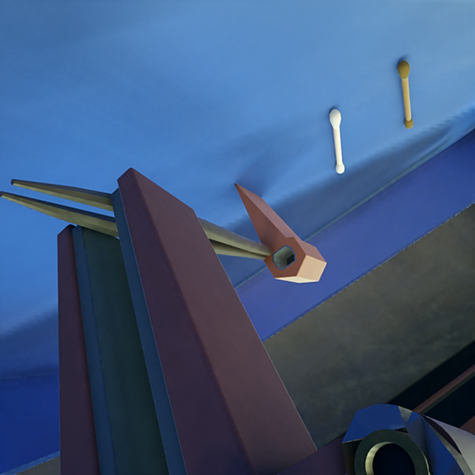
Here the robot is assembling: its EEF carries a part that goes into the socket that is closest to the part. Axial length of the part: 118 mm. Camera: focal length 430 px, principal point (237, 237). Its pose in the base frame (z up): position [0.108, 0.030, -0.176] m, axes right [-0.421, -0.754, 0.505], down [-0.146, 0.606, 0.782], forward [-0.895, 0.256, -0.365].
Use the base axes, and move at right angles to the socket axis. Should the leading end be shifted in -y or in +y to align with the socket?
-y
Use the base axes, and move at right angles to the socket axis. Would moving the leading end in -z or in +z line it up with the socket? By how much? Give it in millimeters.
+z, 6 mm
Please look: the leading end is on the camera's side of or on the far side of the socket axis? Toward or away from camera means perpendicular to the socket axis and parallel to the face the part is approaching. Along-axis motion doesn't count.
Far side
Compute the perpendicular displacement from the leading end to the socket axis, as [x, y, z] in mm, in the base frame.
[0.0, -5.2, 6.4]
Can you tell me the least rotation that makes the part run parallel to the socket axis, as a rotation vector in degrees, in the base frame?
[0, 1, -1]
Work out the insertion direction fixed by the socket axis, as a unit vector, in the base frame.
[-1.00, 0.00, 0.00]
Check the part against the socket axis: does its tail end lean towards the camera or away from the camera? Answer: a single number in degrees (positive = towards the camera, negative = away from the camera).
0.7
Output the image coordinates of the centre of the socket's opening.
(283, 257)
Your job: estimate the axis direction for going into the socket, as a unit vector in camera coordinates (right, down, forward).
[0.42, 0.15, 0.90]
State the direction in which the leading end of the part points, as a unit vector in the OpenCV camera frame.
[0.42, 0.12, 0.90]
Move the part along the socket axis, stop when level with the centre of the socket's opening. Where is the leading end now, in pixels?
(265, 252)
